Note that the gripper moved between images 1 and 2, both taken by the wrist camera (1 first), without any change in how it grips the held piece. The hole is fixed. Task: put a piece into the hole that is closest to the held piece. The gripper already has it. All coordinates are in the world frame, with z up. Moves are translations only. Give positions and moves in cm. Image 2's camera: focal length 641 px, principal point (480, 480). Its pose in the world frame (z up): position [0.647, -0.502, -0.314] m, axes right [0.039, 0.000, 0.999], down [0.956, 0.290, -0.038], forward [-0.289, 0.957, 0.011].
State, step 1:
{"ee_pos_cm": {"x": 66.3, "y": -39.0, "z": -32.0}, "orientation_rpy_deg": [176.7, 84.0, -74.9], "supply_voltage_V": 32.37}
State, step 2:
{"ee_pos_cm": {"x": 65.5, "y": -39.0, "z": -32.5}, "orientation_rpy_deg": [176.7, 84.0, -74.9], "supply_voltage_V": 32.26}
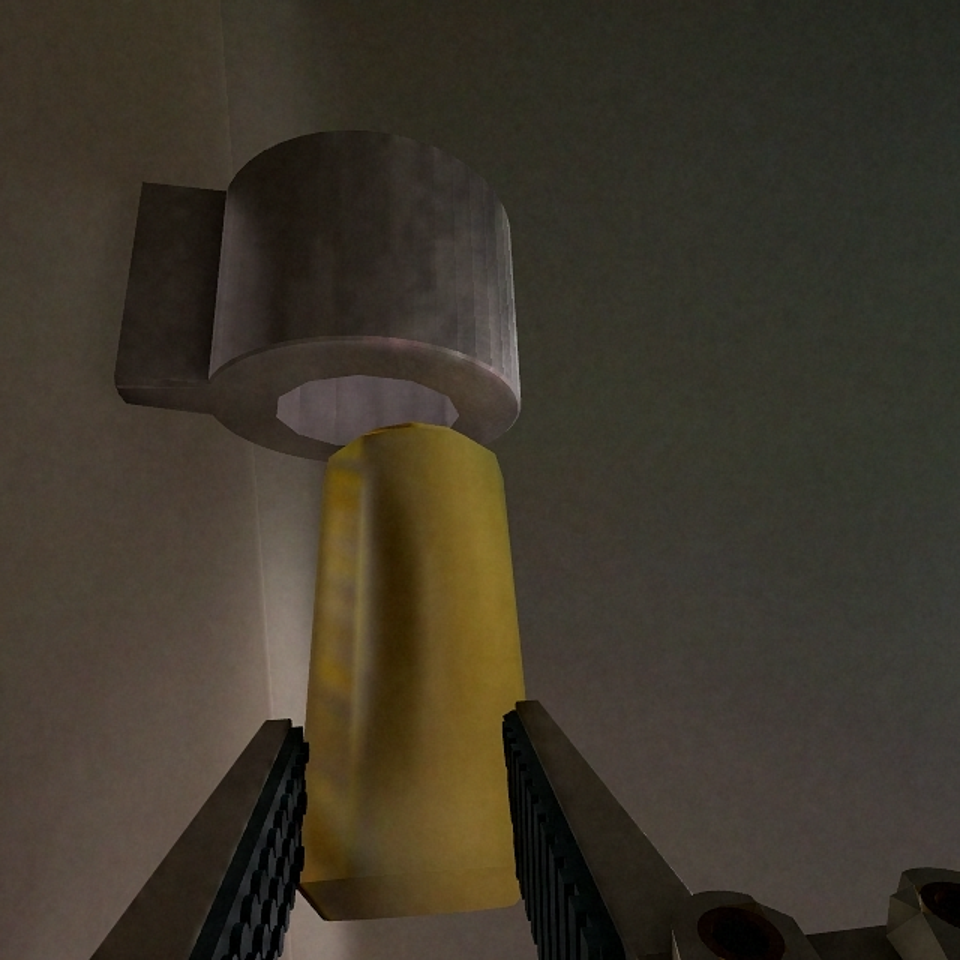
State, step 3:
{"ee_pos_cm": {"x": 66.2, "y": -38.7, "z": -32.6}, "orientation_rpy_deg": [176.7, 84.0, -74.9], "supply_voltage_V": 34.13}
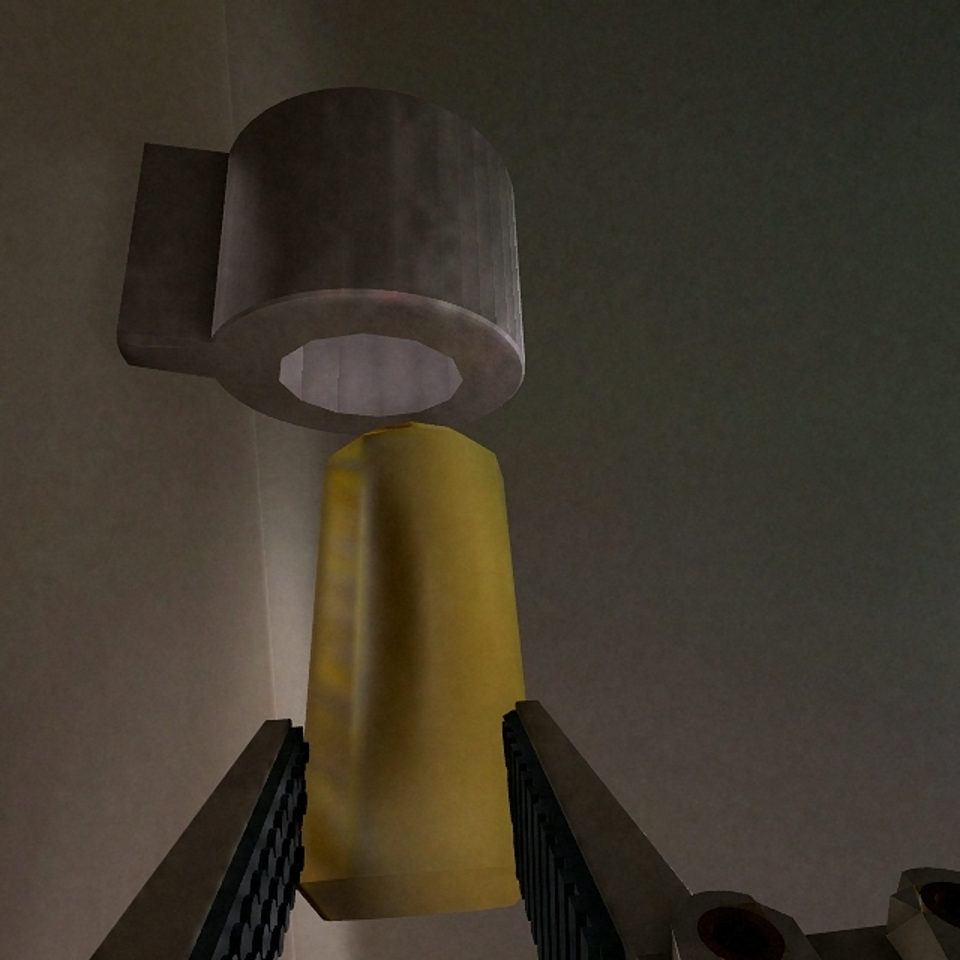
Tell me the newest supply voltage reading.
34.13 V

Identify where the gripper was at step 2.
{"x": 65.5, "y": -39.0, "z": -32.5}
